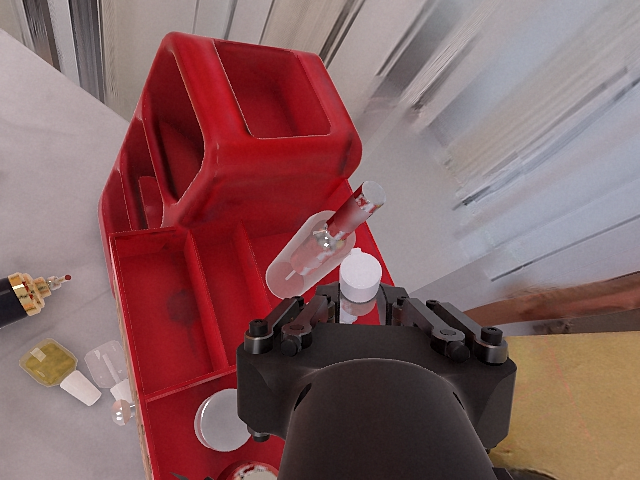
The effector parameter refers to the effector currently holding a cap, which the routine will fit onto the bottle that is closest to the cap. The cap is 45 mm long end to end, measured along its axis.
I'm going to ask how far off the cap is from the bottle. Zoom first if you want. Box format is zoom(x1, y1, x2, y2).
zoom(300, 240, 440, 380)
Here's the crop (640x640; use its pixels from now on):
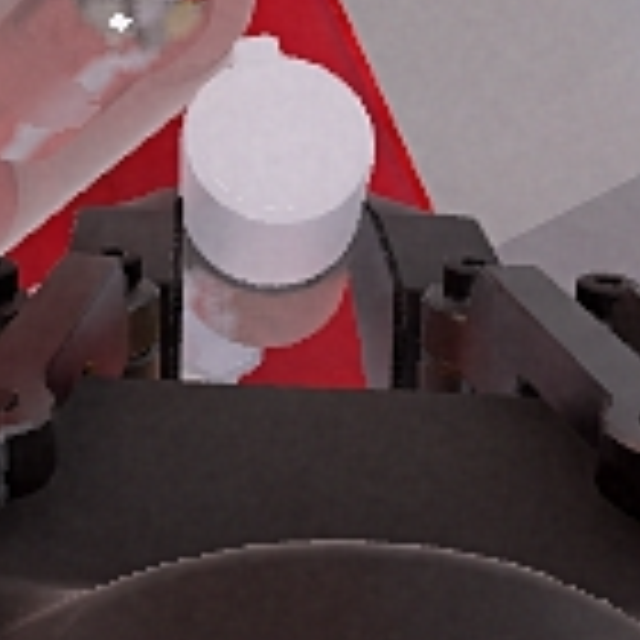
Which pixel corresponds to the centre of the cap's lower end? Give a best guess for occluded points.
[261, 268]
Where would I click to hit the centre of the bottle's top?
[211, 318]
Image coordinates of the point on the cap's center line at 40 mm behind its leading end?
[276, 152]
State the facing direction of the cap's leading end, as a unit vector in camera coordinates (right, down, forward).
[0.04, 0.51, 0.86]
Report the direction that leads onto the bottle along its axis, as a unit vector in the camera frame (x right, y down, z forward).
[-0.43, 0.44, 0.79]
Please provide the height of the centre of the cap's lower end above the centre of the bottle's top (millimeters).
9.3 mm
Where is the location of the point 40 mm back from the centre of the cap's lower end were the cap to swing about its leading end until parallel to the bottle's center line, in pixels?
[421, 172]
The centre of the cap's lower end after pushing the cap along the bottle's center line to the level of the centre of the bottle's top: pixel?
[229, 286]
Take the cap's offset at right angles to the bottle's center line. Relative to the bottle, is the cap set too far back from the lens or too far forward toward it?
Too far back from the lens, 5.9 mm.
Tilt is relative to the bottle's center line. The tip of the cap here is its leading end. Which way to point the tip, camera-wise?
Toward the camera.
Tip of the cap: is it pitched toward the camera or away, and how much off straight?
Away, 23°
